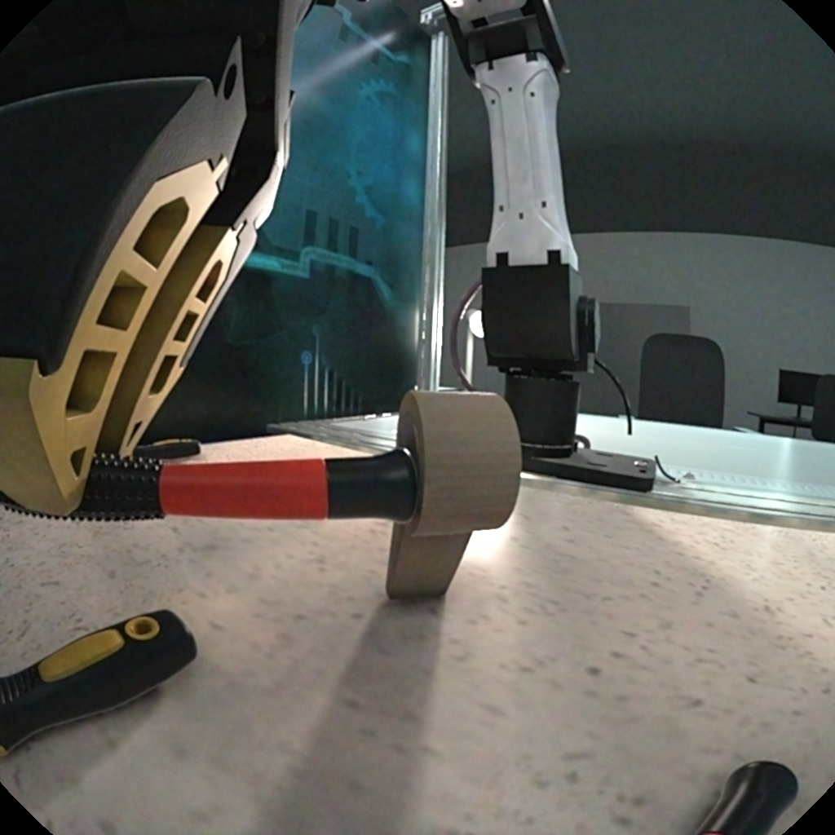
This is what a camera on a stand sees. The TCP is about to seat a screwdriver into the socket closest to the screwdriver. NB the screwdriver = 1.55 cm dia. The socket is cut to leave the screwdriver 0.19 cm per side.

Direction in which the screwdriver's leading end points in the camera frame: [0.94, 0.00, 0.34]
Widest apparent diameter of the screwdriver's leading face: 74 px
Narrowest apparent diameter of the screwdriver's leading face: 24 px
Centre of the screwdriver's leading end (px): (408, 485)
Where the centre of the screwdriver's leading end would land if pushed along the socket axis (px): (412, 485)
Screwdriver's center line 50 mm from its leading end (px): (160, 489)
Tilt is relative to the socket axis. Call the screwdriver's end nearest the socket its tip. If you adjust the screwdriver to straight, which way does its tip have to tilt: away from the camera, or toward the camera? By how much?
Toward the camera, 7 degrees
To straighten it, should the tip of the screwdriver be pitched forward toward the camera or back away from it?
The tip should be pitched forward toward the camera.
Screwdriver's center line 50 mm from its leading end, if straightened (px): (170, 481)
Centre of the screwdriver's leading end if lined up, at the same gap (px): (403, 463)
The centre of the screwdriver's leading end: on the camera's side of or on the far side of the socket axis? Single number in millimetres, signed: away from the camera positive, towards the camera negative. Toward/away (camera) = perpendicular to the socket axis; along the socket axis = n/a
-4
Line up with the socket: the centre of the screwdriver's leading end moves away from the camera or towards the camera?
Away
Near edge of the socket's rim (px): (417, 461)
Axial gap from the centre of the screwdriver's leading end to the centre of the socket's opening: 1 mm
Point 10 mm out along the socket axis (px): (361, 463)
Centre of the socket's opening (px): (407, 463)
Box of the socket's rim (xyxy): [399, 418, 417, 507]
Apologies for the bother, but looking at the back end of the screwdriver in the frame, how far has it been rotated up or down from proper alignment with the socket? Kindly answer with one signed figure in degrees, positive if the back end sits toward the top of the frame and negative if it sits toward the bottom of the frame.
-2°
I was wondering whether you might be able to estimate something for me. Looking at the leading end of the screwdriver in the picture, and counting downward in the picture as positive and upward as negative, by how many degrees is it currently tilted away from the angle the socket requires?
-2°
